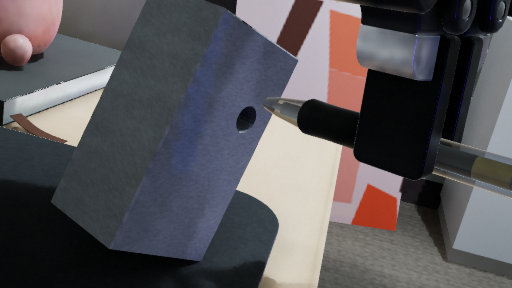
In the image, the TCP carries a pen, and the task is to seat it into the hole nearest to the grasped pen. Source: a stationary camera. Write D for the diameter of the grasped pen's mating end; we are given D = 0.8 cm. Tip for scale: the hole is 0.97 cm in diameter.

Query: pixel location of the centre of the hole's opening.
(246, 119)
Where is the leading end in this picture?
(266, 103)
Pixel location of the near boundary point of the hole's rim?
(238, 116)
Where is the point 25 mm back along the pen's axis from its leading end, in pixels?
(328, 121)
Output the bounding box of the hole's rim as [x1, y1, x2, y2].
[236, 106, 256, 132]
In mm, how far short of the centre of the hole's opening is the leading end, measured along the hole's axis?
7.0 mm
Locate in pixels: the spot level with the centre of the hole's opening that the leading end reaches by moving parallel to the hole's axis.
(251, 96)
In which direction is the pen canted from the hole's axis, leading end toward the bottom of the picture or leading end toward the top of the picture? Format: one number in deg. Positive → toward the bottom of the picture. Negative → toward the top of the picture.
6
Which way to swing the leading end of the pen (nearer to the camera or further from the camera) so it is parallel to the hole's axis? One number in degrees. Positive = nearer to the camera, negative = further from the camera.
2
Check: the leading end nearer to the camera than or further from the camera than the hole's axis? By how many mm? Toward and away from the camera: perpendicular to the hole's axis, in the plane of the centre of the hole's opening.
3.0 mm nearer
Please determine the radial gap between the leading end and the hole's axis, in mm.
8.5
